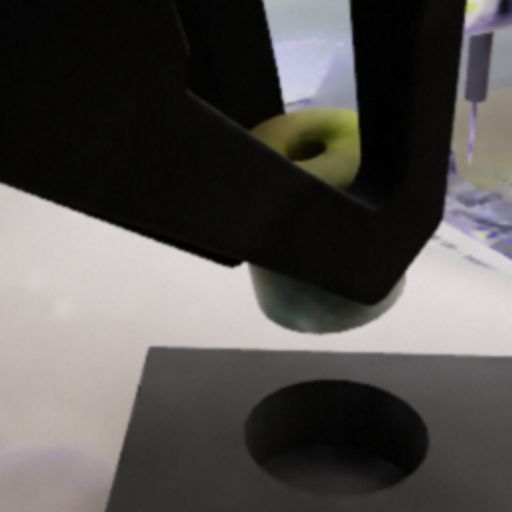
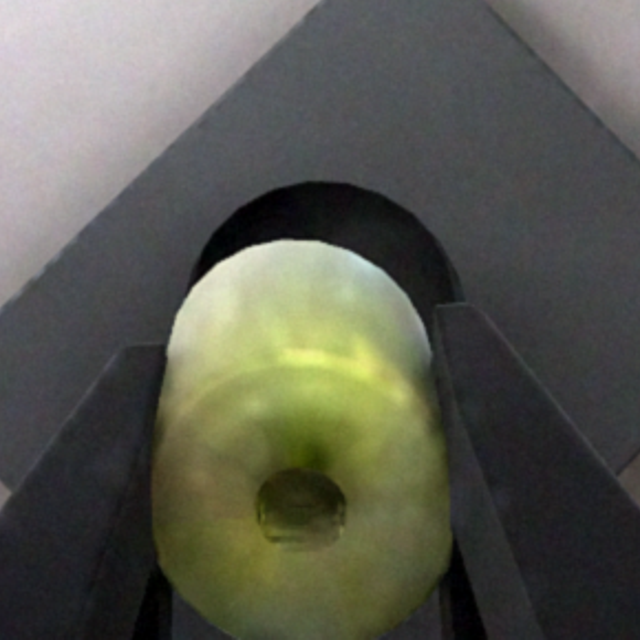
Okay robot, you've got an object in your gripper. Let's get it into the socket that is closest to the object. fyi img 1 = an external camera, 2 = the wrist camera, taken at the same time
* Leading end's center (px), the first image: (329,283)
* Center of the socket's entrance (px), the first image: (334,432)
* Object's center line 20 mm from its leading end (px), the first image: (307,152)
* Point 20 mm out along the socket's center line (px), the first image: (339,310)
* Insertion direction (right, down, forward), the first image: [0.09, 0.86, 0.51]
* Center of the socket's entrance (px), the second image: (326,329)
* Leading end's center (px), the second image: (300,369)
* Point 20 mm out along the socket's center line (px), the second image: (331,367)
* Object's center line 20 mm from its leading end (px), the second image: (300,496)
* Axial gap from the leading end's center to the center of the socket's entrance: 23 mm
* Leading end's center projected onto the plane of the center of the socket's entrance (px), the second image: (300,325)
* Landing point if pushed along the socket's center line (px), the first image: (324,424)
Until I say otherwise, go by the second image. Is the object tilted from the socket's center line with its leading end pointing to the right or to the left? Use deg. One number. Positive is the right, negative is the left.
0.2
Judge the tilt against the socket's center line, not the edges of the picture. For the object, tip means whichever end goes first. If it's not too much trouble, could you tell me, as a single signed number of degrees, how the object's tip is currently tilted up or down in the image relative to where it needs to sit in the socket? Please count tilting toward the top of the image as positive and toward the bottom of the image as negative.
+12.8°
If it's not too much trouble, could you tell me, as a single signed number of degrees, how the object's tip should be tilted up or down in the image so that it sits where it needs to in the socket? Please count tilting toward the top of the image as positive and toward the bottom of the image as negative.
-12.8°
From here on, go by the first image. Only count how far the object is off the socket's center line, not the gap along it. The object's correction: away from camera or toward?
Toward the camera.
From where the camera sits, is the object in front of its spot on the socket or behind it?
behind
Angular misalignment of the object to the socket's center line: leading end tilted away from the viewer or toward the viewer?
Away
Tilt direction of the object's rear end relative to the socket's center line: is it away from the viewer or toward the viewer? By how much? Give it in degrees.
Toward, 9.5 deg
